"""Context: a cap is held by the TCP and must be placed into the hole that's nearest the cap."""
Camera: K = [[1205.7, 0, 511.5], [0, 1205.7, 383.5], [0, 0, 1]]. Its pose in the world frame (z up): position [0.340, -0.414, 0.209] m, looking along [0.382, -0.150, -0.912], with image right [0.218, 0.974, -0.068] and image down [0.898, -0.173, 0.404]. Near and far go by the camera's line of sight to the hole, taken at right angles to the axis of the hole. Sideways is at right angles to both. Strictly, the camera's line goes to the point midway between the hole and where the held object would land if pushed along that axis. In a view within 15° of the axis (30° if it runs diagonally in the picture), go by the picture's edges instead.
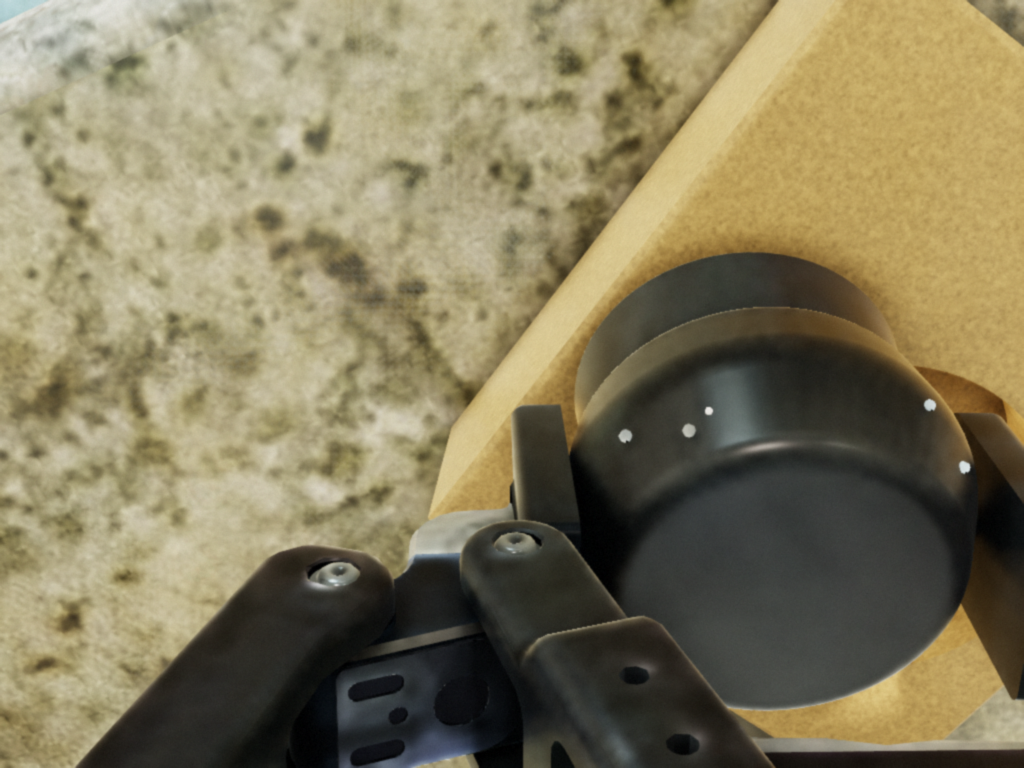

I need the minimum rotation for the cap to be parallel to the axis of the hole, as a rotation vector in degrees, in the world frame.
[1, -11, 0]
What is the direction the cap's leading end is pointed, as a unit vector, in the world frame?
[-0.19, -0.01, -0.98]
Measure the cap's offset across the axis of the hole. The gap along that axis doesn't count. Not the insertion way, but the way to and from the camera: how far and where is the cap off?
34 mm too close to the camera
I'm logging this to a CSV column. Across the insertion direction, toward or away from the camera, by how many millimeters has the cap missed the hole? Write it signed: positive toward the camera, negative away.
34
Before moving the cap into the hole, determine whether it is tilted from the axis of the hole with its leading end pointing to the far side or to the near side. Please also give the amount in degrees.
11° to the near side
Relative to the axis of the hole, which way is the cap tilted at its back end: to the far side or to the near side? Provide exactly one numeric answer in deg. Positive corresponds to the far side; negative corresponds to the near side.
11
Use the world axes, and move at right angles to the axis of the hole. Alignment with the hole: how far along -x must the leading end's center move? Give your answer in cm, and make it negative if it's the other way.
-3.2
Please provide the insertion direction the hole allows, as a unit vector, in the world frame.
[0.00, 0.00, -1.00]
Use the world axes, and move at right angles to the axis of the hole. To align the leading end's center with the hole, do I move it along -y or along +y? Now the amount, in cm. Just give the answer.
1.9 cm +y
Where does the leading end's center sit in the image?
(735, 393)
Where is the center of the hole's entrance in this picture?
(874, 525)
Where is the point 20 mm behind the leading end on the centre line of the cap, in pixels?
(755, 478)
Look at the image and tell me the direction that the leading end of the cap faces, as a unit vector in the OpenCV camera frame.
[0.02, -0.56, 0.83]
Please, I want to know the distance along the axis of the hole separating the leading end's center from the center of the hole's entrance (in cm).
0.9
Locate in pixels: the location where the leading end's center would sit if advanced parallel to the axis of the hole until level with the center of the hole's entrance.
(729, 369)
